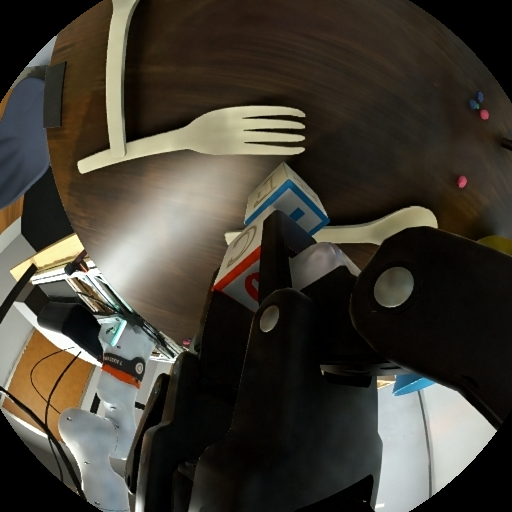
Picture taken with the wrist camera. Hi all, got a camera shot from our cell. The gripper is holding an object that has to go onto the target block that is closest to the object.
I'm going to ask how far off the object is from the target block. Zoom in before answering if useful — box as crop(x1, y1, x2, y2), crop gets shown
crop(190, 120, 370, 300)
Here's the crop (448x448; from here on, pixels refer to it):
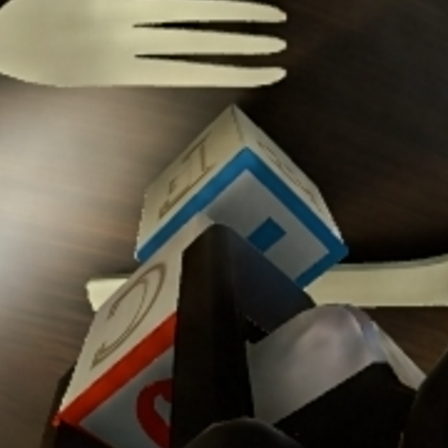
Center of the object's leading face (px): (204, 312)
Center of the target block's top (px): (243, 254)
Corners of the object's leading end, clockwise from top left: (96, 308), (200, 208), (315, 316), (207, 394)
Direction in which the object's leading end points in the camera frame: [0.13, -0.59, 0.80]
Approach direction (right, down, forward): [0.07, -0.65, 0.76]
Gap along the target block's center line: 3 mm
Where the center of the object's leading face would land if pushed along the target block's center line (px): (204, 301)
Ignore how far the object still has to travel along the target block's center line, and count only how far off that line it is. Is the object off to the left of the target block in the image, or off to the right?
It's off to the left.
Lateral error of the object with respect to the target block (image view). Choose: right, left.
Left
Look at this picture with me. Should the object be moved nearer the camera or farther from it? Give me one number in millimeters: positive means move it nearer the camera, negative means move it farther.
+10 mm
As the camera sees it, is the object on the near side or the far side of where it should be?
the far side
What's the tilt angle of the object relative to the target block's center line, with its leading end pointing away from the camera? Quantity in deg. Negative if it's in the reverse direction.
+4.1
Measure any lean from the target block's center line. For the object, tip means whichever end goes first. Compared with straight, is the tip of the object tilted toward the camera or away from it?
The tip is tilted 4.1° away from the camera.
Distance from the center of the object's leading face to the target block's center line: 12 mm
